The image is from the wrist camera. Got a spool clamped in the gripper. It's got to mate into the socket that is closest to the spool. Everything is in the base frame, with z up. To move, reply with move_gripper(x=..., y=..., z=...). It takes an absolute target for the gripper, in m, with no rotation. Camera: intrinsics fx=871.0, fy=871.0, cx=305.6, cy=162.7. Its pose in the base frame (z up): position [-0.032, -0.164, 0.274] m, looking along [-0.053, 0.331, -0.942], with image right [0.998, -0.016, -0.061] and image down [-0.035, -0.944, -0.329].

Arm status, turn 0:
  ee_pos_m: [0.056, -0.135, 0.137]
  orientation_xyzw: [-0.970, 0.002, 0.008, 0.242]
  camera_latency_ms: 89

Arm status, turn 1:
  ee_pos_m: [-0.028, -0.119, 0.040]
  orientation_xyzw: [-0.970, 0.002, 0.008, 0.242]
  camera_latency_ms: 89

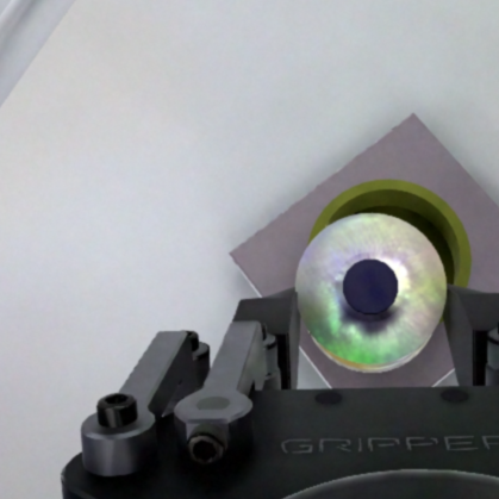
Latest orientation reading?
[-0.970, 0.002, 0.008, 0.242]
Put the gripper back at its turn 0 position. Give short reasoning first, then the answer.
Now at [-0.028, -0.119, 0.040]
Move by [0.084, -0.016, 0.097]
x: -0.028 + 0.084 = 0.056
y: -0.119 - 0.016 = -0.135
z: 0.040 + 0.097 = 0.137
Answer: move_gripper(x=0.056, y=-0.135, z=0.137)
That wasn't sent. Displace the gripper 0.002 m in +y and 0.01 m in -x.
move_gripper(x=-0.038, y=-0.117, z=0.040)
